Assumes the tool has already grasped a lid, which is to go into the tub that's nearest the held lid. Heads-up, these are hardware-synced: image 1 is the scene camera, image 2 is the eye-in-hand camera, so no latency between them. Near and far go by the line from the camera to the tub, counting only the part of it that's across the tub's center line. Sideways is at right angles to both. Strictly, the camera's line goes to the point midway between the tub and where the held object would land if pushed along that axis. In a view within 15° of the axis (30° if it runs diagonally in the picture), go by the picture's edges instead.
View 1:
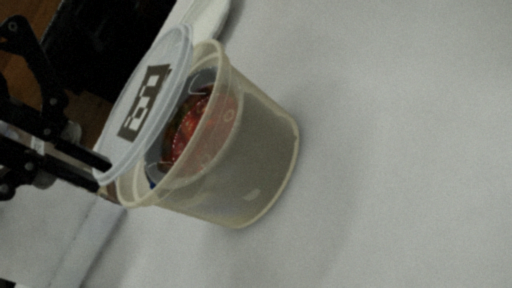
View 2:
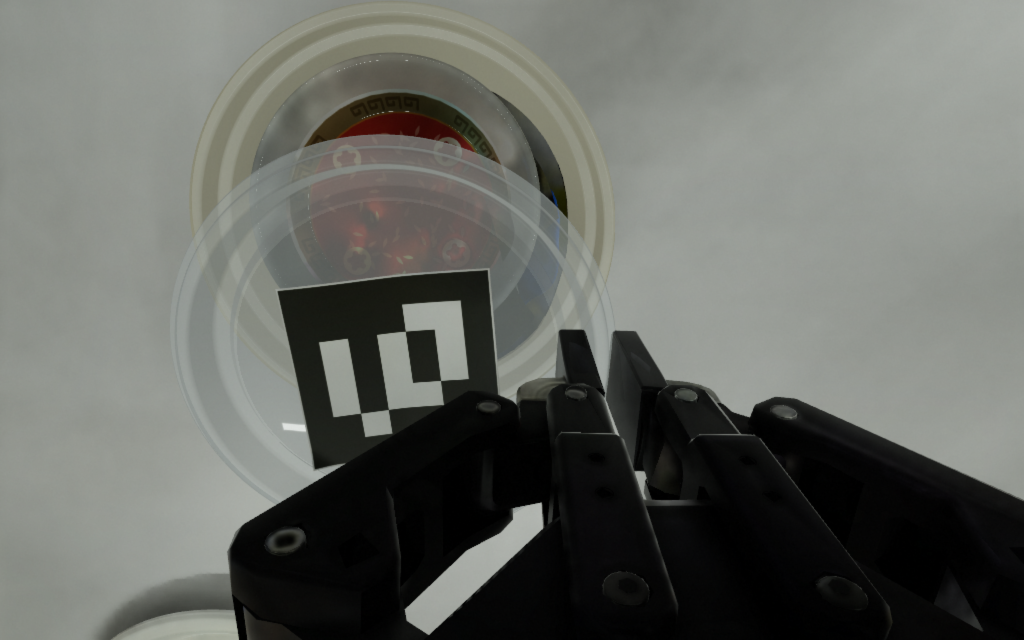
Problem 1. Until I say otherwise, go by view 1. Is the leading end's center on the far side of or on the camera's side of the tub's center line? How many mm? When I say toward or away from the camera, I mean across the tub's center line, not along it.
Far side, 33.4 mm
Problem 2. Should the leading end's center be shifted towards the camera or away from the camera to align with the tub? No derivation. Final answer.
Towards
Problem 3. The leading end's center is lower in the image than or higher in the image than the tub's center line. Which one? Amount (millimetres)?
Higher, 2.4 mm
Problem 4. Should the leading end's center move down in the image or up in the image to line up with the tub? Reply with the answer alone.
Down
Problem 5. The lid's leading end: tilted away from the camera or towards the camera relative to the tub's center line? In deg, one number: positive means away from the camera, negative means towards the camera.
-1.5
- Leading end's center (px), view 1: [150, 107]
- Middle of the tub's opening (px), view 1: [164, 119]
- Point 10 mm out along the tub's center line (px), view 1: [150, 111]
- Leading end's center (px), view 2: [401, 353]
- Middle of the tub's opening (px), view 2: [406, 236]
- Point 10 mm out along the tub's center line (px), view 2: [401, 244]
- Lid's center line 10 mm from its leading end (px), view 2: [396, 368]
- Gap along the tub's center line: 2.6 mm
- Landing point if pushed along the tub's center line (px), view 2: [402, 350]
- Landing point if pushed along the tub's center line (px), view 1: [153, 108]
